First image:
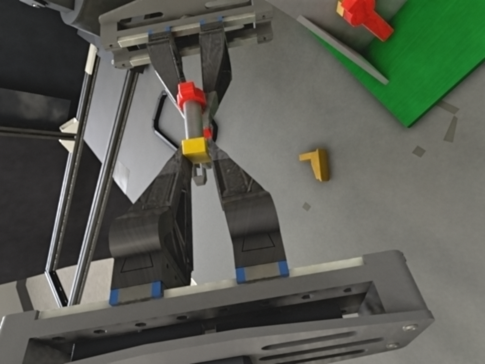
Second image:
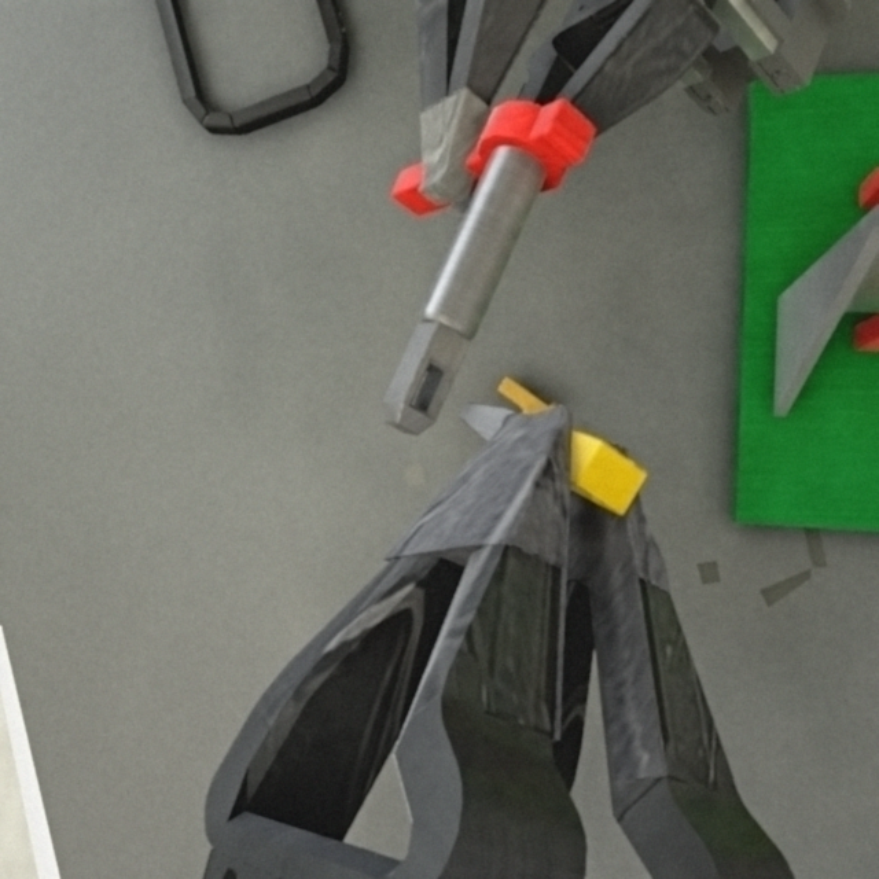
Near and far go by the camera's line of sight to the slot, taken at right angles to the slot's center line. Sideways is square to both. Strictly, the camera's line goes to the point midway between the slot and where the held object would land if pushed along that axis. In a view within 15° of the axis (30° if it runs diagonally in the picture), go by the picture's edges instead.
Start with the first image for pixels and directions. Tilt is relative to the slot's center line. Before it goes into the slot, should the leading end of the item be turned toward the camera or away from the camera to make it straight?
toward
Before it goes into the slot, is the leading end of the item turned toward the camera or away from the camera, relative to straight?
away
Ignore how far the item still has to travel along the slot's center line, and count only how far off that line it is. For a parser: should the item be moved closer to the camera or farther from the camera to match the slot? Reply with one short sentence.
It should be moved farther from the camera.
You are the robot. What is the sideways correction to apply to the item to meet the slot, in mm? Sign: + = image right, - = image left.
-8 mm
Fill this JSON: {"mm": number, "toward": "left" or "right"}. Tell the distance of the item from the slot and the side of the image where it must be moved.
{"mm": 8, "toward": "left"}
